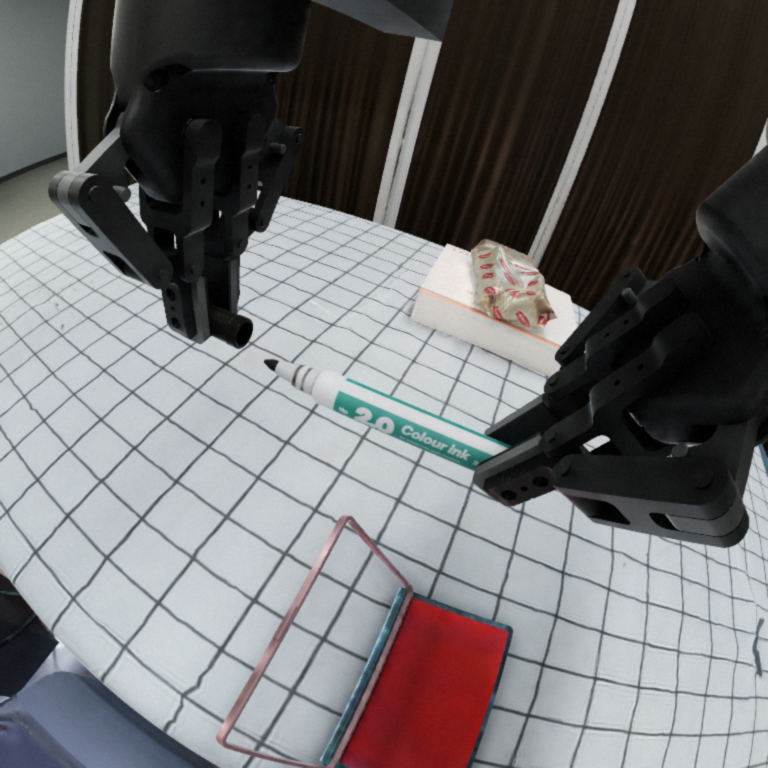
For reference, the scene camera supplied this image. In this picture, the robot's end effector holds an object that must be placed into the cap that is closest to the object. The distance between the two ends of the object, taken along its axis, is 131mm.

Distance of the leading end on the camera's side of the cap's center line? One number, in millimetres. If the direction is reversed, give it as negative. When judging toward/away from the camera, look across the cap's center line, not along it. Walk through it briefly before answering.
Leading end at [264, 360], cap at [244, 334]
Gap along the axis ≈ 16.9 mm
Pushed straight in, it lands at [236, 348]
Its miss has a component of 1.1 px closer to the camera
Scale that way ≈ 1.01 px/mm
Offset = 1.1 / 1.01 = 1.1 mm
Answer: 1.1
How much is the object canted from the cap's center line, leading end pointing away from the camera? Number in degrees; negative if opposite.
-2
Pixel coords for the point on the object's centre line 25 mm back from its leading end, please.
[310, 381]
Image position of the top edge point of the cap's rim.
[249, 322]
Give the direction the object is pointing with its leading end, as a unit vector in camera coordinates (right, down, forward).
[-0.92, -0.38, 0.12]
